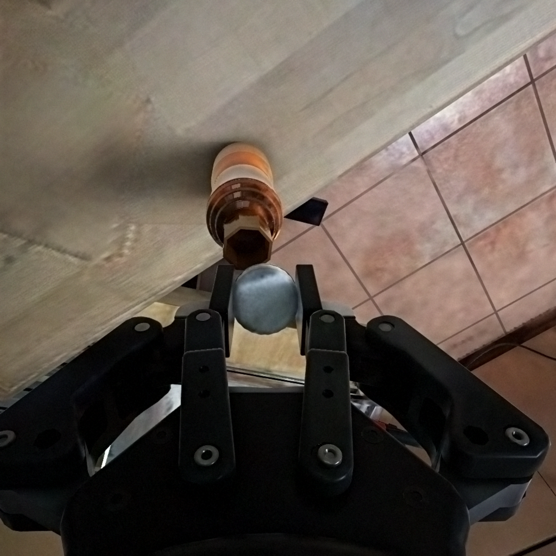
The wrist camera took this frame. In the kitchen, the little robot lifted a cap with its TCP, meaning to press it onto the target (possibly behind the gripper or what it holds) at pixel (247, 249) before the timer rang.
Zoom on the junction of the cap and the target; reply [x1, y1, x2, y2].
[140, 190, 330, 380]
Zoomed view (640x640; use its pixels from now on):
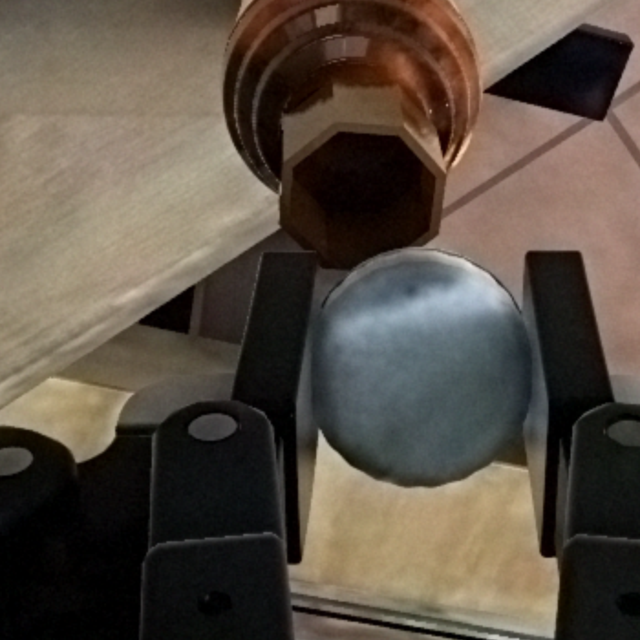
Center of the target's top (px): [362, 199]
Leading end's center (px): [419, 357]
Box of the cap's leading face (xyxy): [309, 247, 529, 466]
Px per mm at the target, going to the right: 7.2
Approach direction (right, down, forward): [-0.11, -0.49, 0.87]
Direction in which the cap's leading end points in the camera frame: [-0.04, -0.07, 1.00]
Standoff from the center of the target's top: 19 mm
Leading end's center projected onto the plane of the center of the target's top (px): [409, 289]
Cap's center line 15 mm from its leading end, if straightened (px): [428, 421]

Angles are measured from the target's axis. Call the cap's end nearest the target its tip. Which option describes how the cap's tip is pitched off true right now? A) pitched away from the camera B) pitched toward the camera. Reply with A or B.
A

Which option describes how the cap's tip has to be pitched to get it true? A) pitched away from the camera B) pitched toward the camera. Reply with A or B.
B

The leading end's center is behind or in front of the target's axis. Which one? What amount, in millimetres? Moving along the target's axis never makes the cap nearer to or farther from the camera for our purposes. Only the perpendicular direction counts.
15 mm behind

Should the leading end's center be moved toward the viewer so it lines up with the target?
Yes

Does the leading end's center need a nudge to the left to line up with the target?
Yes

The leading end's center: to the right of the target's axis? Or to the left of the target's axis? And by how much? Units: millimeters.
5 mm right
